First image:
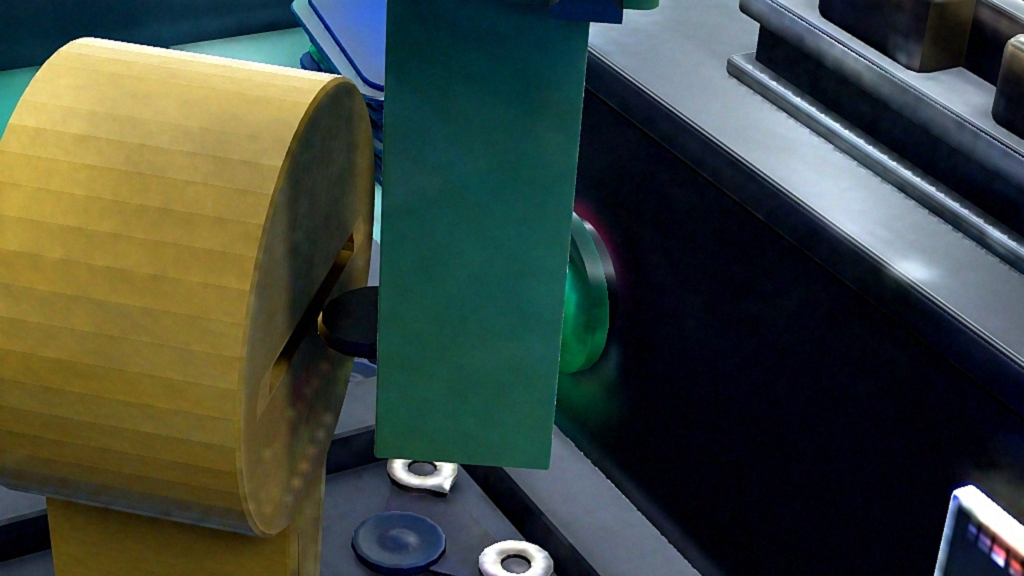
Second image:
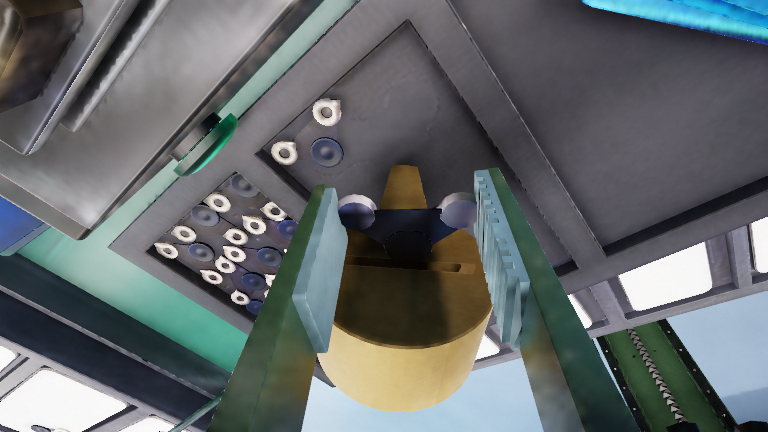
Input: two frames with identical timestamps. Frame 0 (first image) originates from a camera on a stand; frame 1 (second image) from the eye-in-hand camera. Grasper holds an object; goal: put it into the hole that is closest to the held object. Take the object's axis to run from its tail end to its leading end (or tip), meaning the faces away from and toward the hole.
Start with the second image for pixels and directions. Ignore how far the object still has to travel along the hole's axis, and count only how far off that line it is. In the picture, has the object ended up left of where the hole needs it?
No

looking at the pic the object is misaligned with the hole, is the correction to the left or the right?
to the left

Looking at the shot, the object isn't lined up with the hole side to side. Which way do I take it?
Left

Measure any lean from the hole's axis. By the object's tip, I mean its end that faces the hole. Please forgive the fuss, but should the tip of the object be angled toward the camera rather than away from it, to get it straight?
Yes

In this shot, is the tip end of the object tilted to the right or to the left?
It's tilted to the right.

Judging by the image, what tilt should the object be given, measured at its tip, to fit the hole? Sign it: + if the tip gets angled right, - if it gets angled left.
-5°

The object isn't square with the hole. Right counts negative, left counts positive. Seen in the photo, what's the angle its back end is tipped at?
5°
